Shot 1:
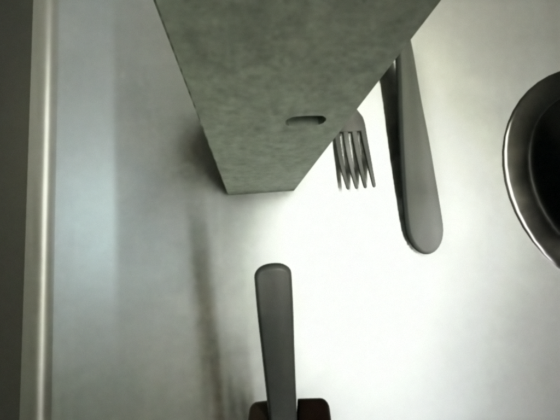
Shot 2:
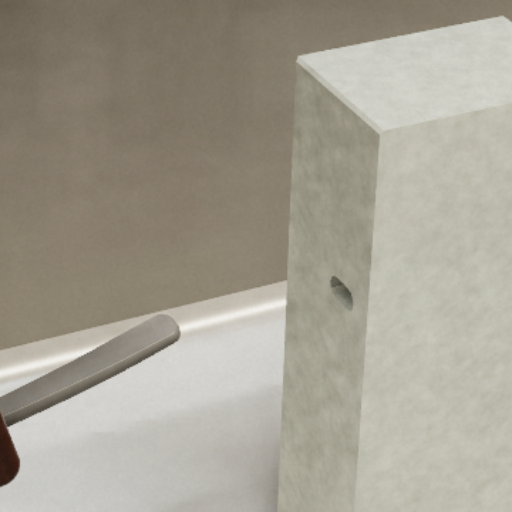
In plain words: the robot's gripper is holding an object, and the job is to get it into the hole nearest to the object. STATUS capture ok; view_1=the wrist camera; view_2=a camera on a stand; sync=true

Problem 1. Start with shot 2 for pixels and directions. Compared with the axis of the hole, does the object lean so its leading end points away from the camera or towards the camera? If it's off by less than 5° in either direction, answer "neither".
towards

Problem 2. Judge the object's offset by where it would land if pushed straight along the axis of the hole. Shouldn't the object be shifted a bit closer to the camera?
Yes

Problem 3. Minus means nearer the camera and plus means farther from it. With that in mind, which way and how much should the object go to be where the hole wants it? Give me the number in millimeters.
-9 mm

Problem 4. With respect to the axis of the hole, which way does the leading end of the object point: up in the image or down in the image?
up

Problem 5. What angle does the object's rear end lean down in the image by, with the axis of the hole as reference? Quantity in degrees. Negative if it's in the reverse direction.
14
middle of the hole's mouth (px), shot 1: (305, 121)
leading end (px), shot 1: (272, 263)
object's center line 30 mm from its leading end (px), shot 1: (281, 401)
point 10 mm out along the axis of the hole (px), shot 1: (311, 171)
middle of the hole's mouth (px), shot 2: (341, 293)
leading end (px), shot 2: (176, 323)
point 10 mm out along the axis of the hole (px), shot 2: (288, 306)
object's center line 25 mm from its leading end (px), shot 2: (42, 395)
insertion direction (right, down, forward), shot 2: [0.90, -0.21, 0.38]
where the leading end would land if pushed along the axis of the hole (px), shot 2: (316, 288)
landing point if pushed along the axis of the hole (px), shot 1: (260, 131)

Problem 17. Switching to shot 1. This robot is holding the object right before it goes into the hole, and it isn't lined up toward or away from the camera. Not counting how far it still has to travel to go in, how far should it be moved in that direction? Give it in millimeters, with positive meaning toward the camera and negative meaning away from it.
+3 mm

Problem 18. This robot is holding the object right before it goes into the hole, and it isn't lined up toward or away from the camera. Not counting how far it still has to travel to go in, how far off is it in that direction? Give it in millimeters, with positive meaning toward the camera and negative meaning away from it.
-3 mm
